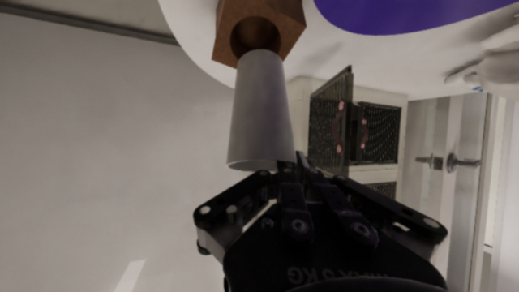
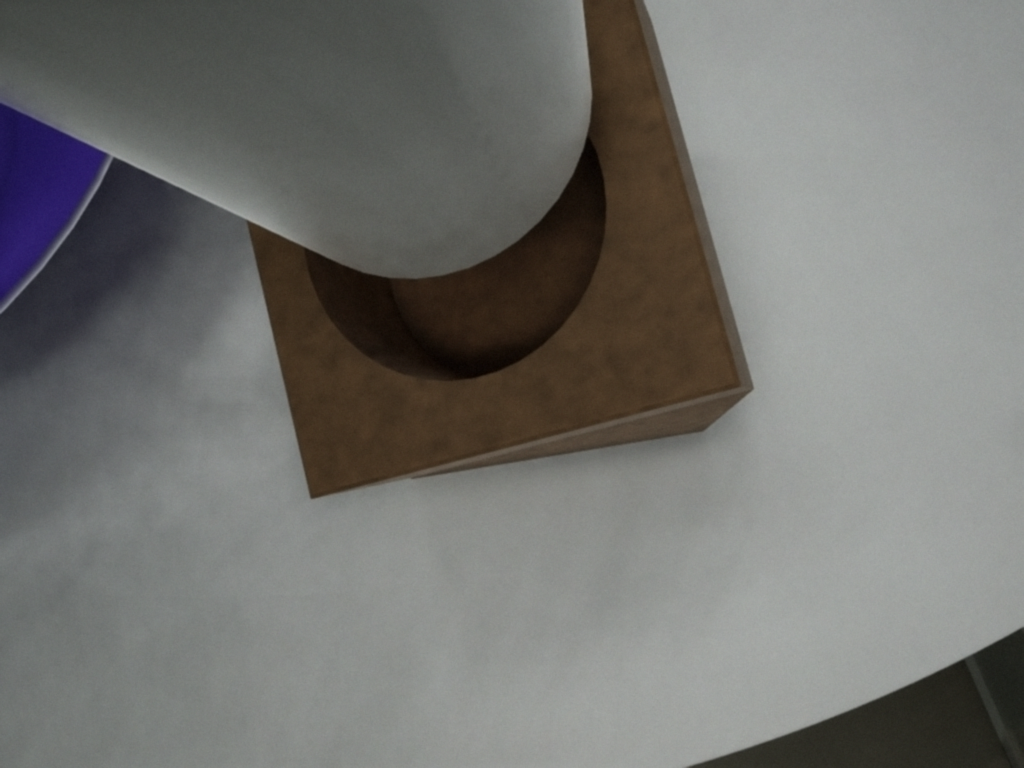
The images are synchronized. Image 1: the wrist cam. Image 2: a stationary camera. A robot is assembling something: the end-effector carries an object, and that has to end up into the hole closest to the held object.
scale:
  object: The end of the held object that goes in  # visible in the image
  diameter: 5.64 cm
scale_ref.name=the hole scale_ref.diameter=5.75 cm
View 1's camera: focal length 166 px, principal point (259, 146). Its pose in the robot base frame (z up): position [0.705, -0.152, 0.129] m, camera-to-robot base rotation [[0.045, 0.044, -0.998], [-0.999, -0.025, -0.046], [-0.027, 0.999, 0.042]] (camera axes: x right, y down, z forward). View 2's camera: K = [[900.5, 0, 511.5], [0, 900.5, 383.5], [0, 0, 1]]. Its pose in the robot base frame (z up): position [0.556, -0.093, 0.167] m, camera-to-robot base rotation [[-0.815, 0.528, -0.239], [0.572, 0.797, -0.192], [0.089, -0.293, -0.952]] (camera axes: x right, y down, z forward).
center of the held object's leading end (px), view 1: (260, 68)
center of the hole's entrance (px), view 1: (255, 44)

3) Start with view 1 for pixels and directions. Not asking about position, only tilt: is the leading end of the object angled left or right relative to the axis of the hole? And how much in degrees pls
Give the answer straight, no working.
1 degree left
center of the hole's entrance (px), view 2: (446, 219)

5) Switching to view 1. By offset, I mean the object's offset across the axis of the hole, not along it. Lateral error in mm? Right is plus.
5.6 mm

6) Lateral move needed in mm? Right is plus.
-5.6 mm

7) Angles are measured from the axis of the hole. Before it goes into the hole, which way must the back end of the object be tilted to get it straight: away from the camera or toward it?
The back end must be tilted 9° toward the camera.

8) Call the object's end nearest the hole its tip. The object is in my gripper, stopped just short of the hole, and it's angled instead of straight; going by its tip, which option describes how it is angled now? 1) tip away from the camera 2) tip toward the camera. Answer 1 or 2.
2
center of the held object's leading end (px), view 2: (418, 109)
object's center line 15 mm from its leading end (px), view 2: (385, 62)
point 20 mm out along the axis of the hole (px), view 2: (398, 195)
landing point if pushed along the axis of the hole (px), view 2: (474, 151)
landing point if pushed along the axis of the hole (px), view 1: (260, 54)
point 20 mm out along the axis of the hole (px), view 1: (255, 56)
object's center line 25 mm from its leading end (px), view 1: (260, 87)

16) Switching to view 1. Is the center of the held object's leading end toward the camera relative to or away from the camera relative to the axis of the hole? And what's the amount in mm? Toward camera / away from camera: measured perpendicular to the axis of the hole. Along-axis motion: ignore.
11.4 mm away
